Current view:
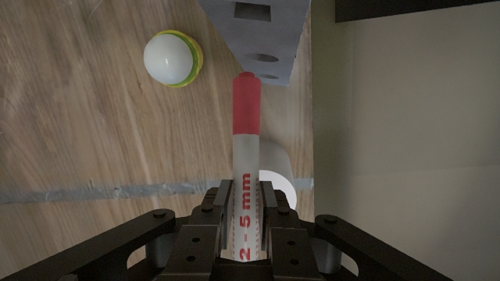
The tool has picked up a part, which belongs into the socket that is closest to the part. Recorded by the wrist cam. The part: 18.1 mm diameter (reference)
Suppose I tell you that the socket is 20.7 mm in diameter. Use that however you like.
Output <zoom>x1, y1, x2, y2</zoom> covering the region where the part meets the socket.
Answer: <zoom>160, 30, 350, 220</zoom>
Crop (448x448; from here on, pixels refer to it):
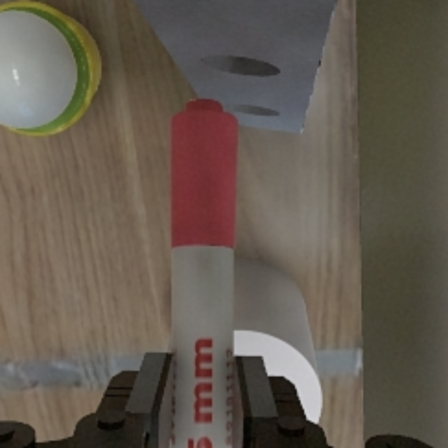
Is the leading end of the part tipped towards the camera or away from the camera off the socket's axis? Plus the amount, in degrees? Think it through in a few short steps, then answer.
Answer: If it were straight, the part would be seen about 81° from end-on
It's seen about 70° from end-on
Its back end leans 81 - 70 = 11° towards the camera, so its leading end points away from the camera
So: 11 degrees away
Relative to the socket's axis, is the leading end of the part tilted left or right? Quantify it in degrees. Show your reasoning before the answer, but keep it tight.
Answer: Leading end at (203, 104)
50 mm back along its center line: (202, 294)
If it were straight, that would be at (176, 290)
The difference has a component of 26.8 px right
At about 3.83 px/mm, that's 26.8 / 3.83 = 7.0 mm
Its back end leans asin(7.0 / 50) = 8° that way, so its leading end points left
So: 8 degrees left
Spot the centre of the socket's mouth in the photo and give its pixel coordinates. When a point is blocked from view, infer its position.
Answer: (241, 66)
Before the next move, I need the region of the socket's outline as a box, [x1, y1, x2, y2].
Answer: [201, 55, 280, 76]
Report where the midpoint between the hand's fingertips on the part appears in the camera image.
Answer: (202, 402)
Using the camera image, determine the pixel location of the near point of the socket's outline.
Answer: (243, 57)
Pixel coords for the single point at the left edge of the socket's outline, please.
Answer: (201, 60)
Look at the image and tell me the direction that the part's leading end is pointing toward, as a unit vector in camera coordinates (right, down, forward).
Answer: [0.00, -0.99, 0.11]
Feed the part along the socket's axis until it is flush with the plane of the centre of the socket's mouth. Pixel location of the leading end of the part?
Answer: (210, 61)
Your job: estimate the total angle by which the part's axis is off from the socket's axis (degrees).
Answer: 14
